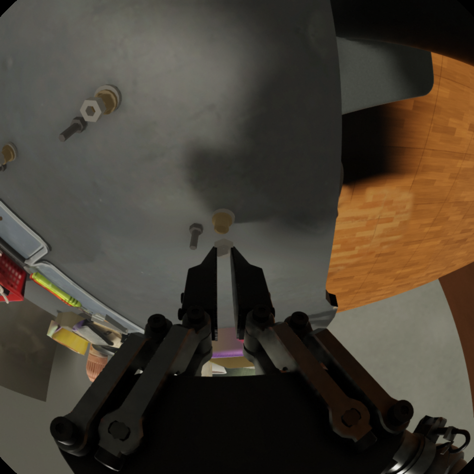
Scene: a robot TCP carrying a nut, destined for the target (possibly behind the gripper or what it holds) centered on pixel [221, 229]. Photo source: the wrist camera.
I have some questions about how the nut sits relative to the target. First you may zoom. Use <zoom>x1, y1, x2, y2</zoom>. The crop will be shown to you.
<zoom>170, 200, 270, 300</zoom>
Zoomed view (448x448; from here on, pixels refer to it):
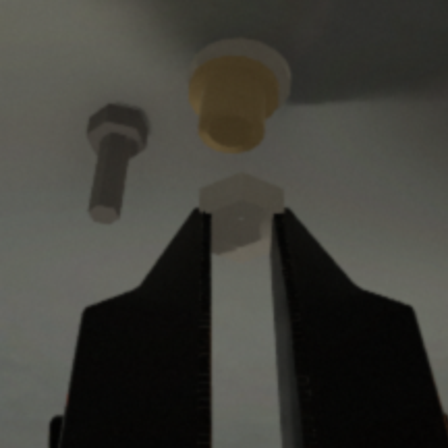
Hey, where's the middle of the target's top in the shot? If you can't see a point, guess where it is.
(231, 131)
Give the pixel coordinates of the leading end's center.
(240, 205)
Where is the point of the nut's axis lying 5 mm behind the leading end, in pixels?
(241, 232)
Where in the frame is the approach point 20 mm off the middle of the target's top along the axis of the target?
(224, 240)
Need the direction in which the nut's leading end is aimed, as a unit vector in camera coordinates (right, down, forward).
[-0.06, -0.71, 0.70]
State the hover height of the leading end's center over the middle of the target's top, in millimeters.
15.2 mm
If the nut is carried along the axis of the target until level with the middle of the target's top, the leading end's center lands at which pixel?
(245, 123)
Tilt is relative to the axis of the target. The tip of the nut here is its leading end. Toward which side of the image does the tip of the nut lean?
Left
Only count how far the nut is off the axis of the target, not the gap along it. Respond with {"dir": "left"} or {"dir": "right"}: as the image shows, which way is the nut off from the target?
{"dir": "right"}
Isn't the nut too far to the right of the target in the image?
Yes
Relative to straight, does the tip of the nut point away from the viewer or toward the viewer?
away
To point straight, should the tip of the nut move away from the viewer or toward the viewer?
toward
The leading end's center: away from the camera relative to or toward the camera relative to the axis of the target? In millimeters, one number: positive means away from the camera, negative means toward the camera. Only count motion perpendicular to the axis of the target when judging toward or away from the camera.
-1.8
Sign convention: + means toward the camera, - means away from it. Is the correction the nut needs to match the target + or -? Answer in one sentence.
The correction is -.
